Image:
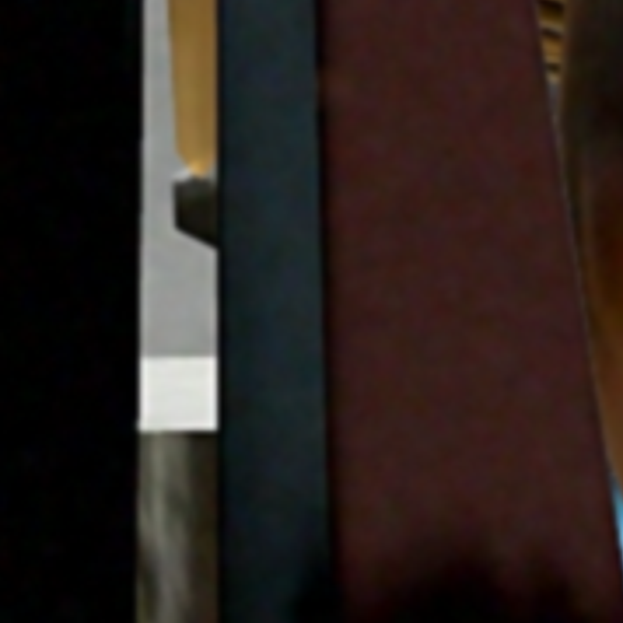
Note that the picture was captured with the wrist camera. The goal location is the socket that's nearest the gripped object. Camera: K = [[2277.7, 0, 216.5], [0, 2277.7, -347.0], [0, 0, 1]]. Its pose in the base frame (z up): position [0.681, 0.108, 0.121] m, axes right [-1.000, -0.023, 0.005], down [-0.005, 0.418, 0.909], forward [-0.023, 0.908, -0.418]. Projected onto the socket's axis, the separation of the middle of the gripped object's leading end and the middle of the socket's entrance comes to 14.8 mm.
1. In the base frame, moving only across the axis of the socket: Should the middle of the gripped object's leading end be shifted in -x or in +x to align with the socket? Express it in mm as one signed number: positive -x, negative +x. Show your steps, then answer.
Move right ≈ 2.2 mm, along [-1.00, 0.00, 0.00]
Move down in the image ≈ -0.3 mm, along [0.00, 0.00, 1.00]
x: 2.2 × -1.0 + -0.3 × 0.0 = -2.2 mm
So: 2.2
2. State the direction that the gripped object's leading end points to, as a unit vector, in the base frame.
[-0.02, 1.00, 0.06]
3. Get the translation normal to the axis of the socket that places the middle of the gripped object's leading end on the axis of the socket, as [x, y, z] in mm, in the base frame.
[-2.2, 0.0, -0.3]
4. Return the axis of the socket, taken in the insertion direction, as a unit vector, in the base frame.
[0.00, 1.00, 0.00]
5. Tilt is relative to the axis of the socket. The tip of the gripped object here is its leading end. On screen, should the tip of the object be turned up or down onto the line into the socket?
up
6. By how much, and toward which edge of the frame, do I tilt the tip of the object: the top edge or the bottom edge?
4° toward the top edge
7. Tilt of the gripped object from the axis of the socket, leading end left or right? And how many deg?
right, 1°
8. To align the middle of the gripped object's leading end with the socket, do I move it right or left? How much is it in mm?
right, 2.2 mm
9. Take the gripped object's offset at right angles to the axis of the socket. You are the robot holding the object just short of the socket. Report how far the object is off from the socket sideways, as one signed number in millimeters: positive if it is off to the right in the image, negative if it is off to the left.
-2.2 mm
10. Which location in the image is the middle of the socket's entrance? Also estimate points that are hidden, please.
(221, 200)
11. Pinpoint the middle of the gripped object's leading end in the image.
(199, 168)
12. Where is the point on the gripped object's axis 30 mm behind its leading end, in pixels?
(197, 51)
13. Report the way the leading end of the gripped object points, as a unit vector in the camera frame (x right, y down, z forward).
[0.00, 0.48, 0.88]
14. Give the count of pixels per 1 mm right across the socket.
11.3
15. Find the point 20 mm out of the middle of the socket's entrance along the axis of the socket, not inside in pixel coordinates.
(228, 151)
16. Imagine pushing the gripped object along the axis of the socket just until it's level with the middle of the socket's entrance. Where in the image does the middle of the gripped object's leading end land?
(196, 203)
